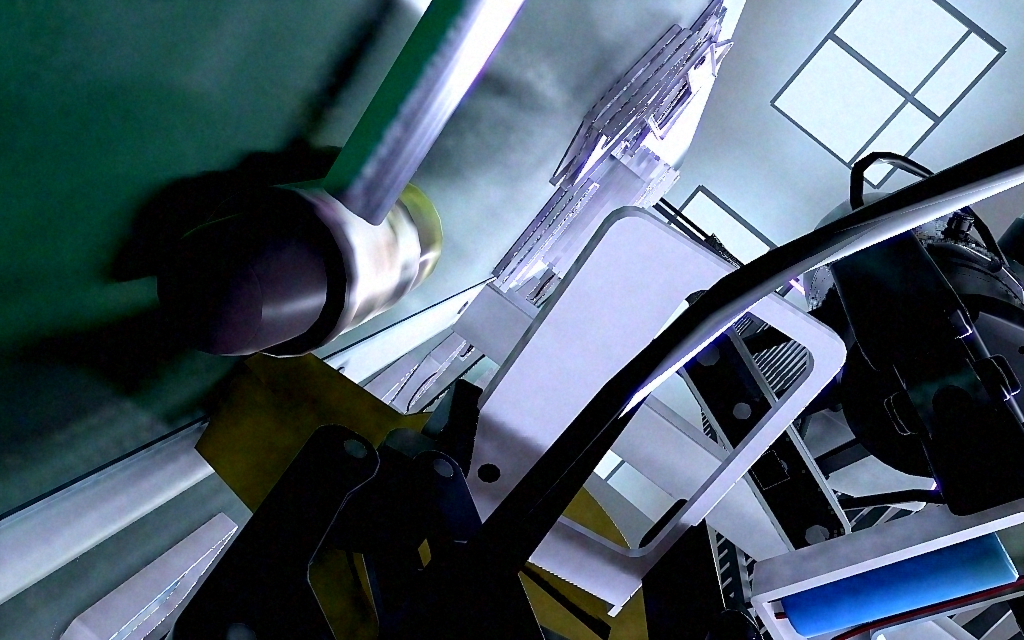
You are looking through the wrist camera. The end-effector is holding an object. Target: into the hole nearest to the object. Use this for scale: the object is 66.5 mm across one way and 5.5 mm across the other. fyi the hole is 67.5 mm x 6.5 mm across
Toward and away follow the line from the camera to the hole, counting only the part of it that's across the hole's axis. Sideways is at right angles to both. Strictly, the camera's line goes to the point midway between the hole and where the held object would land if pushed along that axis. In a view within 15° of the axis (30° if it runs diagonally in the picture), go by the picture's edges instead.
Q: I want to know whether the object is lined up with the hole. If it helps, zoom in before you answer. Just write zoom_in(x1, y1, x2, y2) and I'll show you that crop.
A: zoom_in(310, 250, 700, 640)
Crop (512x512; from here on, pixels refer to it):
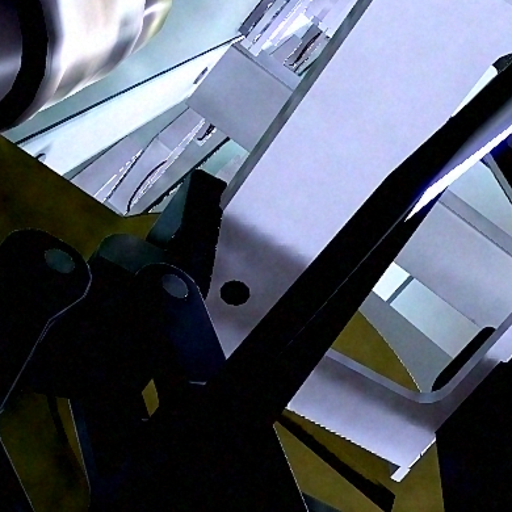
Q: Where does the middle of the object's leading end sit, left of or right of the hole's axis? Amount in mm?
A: 0 mm
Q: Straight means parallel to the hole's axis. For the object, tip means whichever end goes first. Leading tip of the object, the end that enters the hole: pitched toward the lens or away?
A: Toward the lens
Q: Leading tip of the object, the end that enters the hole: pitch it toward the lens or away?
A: Away
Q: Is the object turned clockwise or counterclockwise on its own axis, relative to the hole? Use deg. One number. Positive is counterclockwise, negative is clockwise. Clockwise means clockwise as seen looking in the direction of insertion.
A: +16
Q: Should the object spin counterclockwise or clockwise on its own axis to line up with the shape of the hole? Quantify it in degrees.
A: 16 degrees clockwise
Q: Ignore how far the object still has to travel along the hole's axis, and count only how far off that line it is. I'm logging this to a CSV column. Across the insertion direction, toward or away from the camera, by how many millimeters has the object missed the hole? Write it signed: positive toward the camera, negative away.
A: 5
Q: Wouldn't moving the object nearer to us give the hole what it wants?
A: No
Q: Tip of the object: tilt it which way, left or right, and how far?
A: 5° to the left
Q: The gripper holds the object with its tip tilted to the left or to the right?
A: The tip is tilted to the right.
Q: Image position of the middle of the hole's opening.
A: [270, 402]
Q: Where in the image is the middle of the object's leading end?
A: [266, 405]
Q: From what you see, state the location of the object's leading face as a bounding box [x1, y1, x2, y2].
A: [124, 326, 398, 482]
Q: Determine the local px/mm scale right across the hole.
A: 4.8
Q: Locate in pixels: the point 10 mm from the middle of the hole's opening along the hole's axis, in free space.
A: [297, 375]
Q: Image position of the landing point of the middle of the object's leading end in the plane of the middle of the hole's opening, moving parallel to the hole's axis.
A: [259, 412]
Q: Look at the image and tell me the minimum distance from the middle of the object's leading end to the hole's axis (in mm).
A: 5
